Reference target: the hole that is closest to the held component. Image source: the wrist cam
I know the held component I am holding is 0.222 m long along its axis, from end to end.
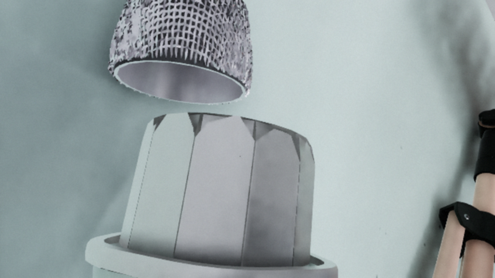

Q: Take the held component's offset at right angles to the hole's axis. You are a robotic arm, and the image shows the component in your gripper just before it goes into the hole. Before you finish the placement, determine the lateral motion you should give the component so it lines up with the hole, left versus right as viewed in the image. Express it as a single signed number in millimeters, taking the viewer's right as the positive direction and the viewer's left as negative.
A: -16 mm
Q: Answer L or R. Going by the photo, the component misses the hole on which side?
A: R
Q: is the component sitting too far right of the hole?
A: yes
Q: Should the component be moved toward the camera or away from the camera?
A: away from the camera
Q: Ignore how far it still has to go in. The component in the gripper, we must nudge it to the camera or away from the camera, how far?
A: Away from the camera, 26 mm.
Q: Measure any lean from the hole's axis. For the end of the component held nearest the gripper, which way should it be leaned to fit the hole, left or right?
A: right
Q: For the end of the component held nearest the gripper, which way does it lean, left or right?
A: left
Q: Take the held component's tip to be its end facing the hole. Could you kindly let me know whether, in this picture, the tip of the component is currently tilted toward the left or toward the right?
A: The tip is tilted toward the right.
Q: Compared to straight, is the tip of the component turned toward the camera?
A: No
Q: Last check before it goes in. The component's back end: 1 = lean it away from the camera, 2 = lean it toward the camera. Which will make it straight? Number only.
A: 1
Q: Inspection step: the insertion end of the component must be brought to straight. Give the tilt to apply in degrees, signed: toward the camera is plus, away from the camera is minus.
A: 7°
